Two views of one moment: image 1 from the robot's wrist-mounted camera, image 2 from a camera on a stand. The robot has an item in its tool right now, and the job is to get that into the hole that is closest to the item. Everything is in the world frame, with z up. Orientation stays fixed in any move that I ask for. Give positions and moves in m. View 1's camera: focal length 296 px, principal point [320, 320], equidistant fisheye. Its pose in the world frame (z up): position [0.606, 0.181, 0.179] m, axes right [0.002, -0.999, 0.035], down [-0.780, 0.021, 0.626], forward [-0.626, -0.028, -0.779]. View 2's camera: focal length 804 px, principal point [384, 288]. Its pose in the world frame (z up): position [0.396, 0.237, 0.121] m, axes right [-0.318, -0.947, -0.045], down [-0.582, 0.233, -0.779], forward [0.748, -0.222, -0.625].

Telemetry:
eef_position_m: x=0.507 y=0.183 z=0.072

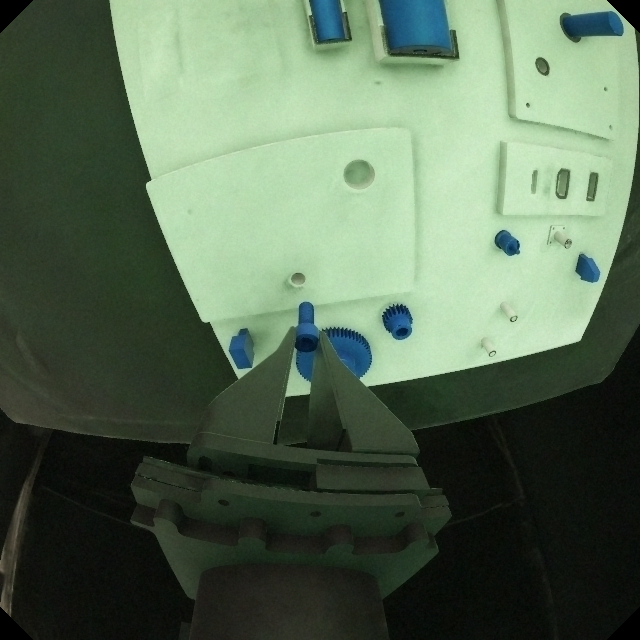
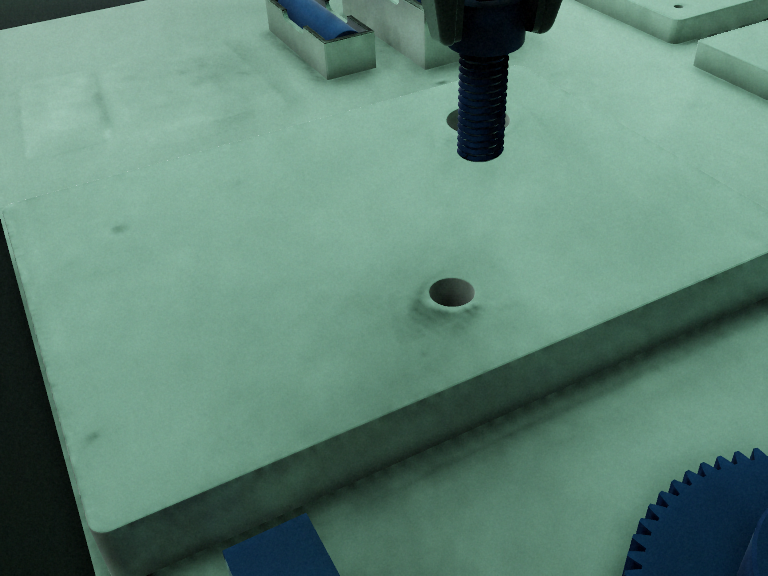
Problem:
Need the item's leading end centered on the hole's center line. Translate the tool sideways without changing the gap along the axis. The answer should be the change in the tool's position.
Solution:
x=0.000 y=0.005 z=0.000
